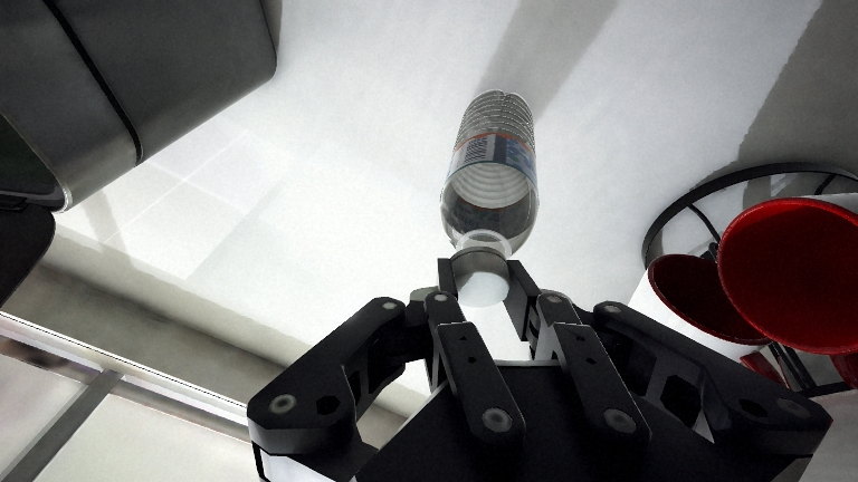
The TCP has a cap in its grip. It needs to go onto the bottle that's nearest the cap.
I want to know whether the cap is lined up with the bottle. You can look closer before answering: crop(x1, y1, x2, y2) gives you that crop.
crop(390, 140, 580, 330)
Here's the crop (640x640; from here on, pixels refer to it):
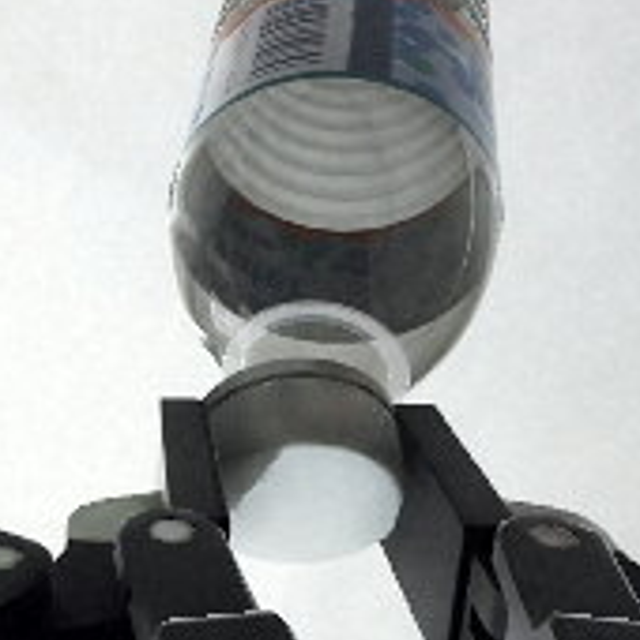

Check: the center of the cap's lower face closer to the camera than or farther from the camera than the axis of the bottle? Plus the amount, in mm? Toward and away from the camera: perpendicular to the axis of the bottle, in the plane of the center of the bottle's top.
15.0 mm closer

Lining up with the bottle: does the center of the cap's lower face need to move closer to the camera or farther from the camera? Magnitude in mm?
15.0 mm farther

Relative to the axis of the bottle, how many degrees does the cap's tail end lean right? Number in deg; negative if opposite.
10

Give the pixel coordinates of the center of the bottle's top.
[314, 377]

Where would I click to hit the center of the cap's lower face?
[293, 430]

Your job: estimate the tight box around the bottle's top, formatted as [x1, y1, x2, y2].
[222, 307, 408, 439]

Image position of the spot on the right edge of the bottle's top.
[409, 388]

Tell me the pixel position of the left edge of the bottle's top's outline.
[221, 366]

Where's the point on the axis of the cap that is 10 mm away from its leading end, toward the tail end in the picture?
[299, 482]
